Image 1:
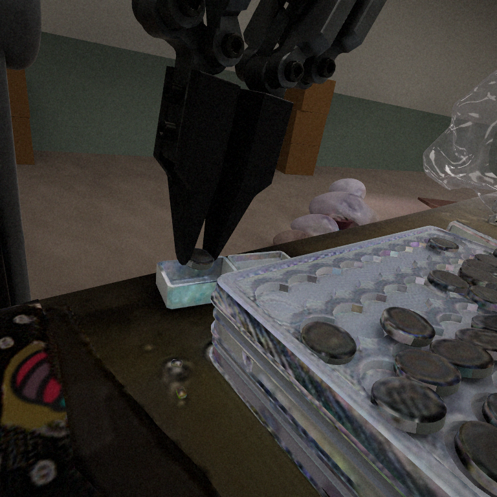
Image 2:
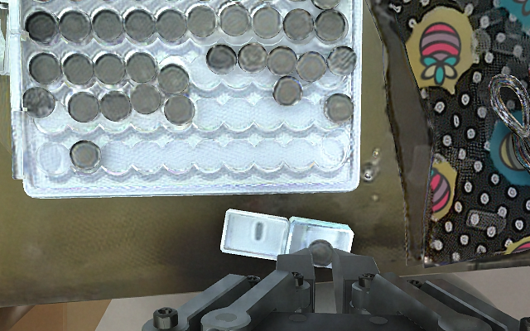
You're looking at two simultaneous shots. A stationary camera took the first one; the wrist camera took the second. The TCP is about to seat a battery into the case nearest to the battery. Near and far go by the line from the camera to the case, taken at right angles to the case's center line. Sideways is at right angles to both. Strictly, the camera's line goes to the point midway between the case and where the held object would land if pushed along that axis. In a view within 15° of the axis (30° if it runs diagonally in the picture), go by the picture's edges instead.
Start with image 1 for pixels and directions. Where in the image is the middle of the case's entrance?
(199, 269)
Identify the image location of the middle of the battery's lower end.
(196, 262)
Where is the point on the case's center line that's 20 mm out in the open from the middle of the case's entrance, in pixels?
(205, 217)
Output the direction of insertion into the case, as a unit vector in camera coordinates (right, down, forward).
[-0.15, 0.90, 0.42]
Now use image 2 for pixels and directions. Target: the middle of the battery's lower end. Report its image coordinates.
(320, 252)
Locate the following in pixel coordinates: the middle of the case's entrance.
(319, 245)
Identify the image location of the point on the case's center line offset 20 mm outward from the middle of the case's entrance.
(327, 261)
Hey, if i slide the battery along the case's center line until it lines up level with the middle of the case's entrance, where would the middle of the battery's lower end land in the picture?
(319, 250)
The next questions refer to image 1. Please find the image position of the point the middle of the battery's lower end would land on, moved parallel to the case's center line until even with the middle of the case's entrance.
(196, 267)
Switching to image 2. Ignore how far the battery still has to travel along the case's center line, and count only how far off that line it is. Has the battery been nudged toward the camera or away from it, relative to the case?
Away from it
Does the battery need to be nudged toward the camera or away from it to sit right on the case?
Toward it
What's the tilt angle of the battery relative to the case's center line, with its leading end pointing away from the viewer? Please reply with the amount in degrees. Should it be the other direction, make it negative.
8.0
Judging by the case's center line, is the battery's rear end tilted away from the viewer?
No
